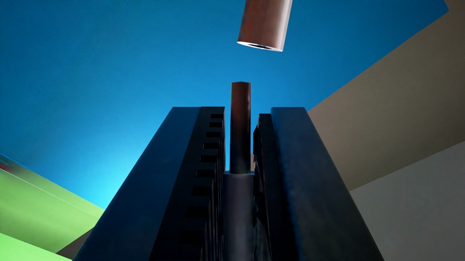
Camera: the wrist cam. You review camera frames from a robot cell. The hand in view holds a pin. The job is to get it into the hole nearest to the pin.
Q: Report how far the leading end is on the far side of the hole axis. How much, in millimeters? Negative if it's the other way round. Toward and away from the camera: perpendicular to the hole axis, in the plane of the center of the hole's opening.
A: 9.2
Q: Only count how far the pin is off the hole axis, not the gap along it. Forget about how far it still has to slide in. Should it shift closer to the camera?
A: Yes
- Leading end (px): (241, 81)
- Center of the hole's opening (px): (260, 45)
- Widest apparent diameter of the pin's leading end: 20 px
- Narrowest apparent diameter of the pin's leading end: 2 px
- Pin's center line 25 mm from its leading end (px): (239, 235)
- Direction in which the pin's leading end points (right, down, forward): [0.01, -1.00, -0.02]
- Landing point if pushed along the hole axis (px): (248, 50)
